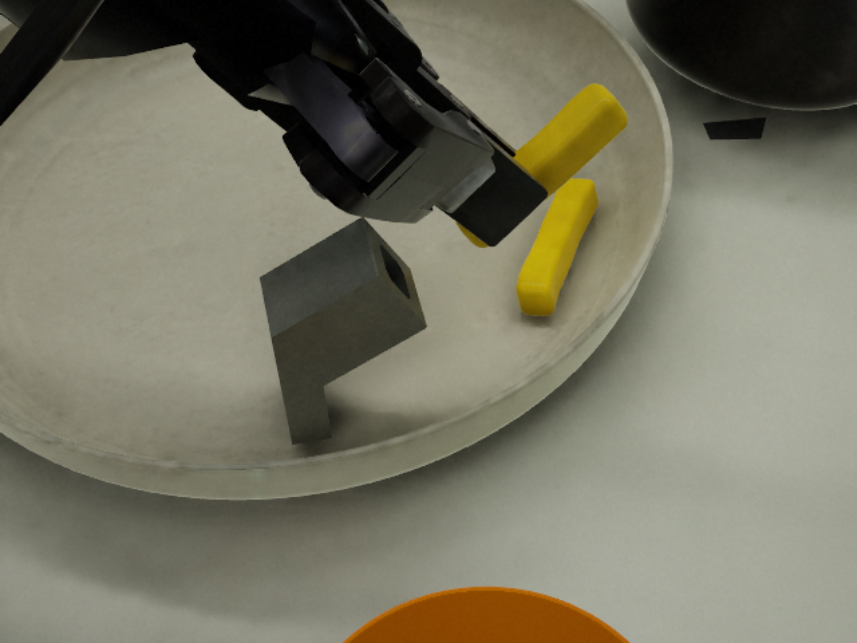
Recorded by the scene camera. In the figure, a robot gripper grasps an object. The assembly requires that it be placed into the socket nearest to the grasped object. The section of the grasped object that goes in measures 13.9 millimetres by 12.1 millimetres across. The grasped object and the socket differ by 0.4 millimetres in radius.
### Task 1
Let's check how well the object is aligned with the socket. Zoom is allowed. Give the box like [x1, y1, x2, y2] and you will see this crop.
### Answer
[290, 10, 640, 360]
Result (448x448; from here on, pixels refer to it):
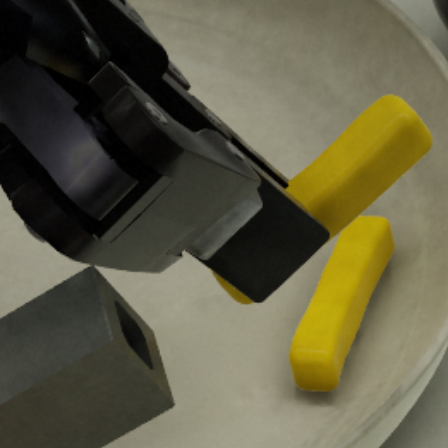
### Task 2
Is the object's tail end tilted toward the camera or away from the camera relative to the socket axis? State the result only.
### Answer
away
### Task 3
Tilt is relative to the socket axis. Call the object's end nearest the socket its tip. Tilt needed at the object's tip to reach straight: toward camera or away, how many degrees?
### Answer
Away, 4°
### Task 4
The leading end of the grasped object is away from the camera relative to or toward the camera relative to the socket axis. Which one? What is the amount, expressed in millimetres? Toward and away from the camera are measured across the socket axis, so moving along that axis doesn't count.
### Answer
toward, 0.6 mm
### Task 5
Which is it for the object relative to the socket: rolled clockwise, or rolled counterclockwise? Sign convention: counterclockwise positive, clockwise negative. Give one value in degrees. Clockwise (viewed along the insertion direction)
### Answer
0
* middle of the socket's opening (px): (134, 335)
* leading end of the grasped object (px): (220, 285)
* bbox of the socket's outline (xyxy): [114, 300, 153, 370]
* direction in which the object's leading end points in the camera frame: [-0.74, 0.64, 0.17]
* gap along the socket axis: 21.9 mm
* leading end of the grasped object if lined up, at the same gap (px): (221, 285)
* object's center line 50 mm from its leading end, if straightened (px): (428, 165)
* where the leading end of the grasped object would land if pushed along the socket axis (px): (133, 335)
